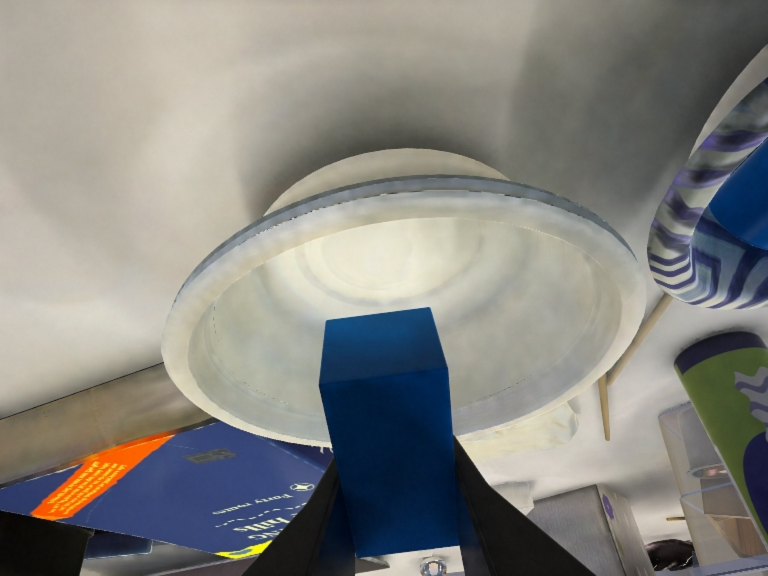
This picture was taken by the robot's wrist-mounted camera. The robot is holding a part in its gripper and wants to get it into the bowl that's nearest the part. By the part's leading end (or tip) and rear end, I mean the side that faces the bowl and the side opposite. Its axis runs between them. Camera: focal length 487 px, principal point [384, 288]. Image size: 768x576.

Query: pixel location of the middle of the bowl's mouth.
[406, 368]
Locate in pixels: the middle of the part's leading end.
[389, 399]
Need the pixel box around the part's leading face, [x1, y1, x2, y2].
[325, 305, 444, 476]
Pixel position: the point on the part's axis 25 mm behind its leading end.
[396, 462]
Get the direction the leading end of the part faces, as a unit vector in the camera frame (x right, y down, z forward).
[-0.05, -0.44, 0.90]
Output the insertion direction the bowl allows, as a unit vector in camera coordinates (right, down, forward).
[-0.09, -0.79, 0.61]
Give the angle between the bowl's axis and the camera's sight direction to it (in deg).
62 degrees
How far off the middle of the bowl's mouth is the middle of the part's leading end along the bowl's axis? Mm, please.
15.8 mm
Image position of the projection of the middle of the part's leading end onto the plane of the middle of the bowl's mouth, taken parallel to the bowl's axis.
[385, 353]
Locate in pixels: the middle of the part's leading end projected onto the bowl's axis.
[412, 412]
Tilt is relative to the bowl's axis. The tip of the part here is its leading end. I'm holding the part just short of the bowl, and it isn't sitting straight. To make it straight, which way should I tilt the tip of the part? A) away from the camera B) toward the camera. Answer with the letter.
B
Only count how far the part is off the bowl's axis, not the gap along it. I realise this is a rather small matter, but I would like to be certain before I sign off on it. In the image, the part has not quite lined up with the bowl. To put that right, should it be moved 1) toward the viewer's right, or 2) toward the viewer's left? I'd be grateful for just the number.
1
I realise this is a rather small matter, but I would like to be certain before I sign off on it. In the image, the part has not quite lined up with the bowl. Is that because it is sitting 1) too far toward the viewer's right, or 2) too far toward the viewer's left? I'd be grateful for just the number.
2
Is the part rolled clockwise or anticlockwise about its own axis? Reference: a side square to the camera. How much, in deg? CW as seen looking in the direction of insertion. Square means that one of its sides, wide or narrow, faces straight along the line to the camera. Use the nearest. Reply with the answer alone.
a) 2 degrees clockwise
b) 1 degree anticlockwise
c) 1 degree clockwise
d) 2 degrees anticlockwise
d
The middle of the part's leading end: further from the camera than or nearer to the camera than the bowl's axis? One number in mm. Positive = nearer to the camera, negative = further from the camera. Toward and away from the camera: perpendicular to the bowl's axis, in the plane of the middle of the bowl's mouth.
11.7
